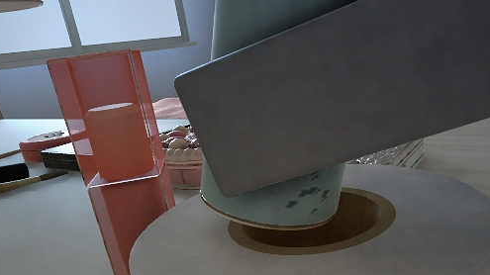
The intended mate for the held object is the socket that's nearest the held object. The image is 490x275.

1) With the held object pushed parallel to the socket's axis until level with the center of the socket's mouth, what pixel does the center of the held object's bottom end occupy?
[271, 219]
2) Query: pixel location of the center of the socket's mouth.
[310, 215]
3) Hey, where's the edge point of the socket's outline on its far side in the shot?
[304, 192]
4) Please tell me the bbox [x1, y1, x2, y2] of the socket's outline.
[242, 191, 380, 247]
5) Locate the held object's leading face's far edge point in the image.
[268, 181]
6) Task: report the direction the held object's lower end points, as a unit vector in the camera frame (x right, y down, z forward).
[-0.15, 0.92, 0.37]
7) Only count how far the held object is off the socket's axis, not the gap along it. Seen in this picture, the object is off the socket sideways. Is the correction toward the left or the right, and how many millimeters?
Toward the right, 10 mm
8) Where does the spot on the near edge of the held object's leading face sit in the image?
[268, 231]
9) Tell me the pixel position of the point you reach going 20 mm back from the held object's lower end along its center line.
[280, 119]
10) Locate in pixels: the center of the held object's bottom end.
[268, 203]
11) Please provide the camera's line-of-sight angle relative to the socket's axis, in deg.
67°
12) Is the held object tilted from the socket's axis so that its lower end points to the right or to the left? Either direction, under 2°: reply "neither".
Left
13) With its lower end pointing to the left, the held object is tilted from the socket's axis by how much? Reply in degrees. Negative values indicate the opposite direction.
16
